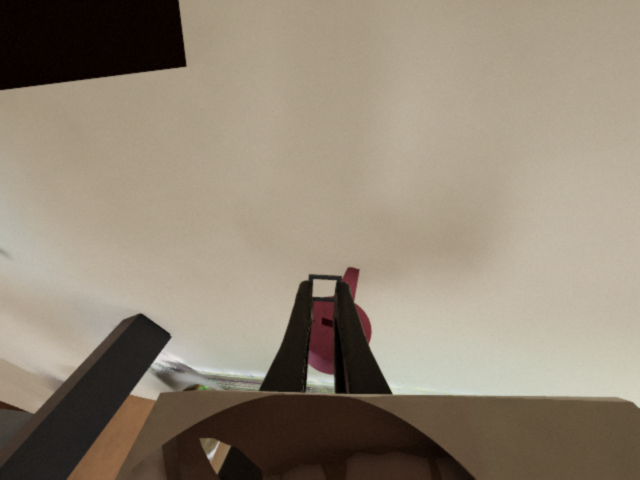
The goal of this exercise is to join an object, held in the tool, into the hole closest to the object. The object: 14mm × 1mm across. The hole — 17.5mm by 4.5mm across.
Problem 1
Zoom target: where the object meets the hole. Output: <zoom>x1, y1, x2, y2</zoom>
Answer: <zoom>240, 240, 390, 390</zoom>
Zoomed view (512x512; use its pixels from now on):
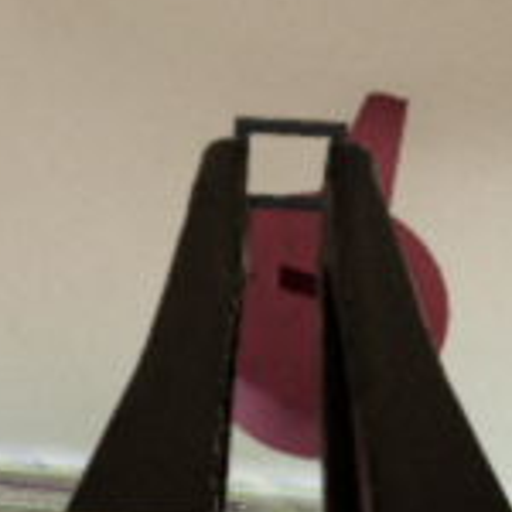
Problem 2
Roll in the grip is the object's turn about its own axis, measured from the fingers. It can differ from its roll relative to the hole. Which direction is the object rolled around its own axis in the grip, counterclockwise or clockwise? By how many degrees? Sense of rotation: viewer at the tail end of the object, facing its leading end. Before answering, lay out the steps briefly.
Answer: Across its leading end, its midline runs from (231, 204) to (333, 209)
Square in the fingers, that would run from (231, 205) to (333, 208)
So it's rolled about 1° clockwise
=> clockwise, 1 degree
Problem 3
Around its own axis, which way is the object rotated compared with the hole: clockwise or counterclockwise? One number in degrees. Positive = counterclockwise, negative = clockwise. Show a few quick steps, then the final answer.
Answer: Across its leading end, its midline runs from (231, 204) to (333, 209)
Matched to the hole, that would run from (234, 191) to (331, 222)
So it's rolled about 17° counterclockwise
=> 17
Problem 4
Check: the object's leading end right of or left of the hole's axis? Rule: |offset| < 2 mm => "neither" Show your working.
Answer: Leading end at (282, 206), hole at (324, 290)
Gap along the axis ≈ 35.0 mm
Pushed straight in, it lands at (269, 342)
Its miss has a component of 48.2 px left
Scale that way ≈ 6.07 px/mm
Offset = 48.2 / 6.07 = 7.9 mm
=> left
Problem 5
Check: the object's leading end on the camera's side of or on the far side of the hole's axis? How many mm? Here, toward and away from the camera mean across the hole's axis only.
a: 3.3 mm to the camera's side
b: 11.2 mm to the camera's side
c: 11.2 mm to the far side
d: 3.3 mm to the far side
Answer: b
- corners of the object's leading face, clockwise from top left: (232, 201), (333, 206), (333, 212), (231, 207)
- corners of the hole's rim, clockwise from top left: (279, 263), (378, 294), (371, 317), (271, 285)
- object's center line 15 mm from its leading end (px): (289, 141)
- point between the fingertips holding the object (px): (286, 162)
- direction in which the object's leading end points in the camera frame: [-0.05, 0.70, 0.71]
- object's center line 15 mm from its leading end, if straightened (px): (290, 132)
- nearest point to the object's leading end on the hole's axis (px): (346, 153)
